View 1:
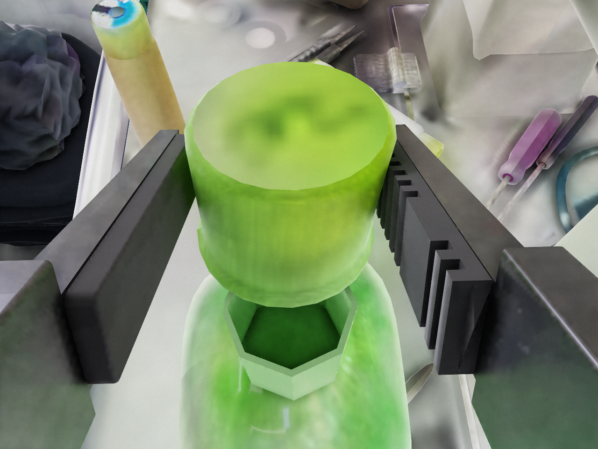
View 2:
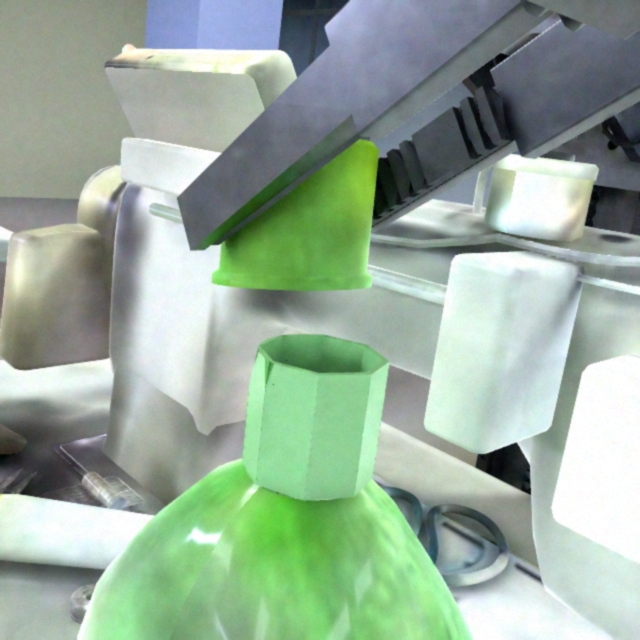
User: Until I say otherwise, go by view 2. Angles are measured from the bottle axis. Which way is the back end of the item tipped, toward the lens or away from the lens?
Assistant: Away from the lens
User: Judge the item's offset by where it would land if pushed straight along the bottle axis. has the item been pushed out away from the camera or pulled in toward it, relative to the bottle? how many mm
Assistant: pushed out away from the camera, 9 mm
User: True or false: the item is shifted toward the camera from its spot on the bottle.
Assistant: False
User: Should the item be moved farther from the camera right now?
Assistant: No
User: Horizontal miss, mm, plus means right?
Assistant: -9 mm
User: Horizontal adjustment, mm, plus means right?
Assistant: 9 mm
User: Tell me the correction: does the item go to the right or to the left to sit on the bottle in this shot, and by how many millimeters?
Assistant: To the right, 9 millimeters
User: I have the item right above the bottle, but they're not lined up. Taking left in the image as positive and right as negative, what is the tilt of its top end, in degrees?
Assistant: 6°
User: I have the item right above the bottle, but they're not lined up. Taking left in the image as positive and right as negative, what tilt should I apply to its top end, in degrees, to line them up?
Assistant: -6°
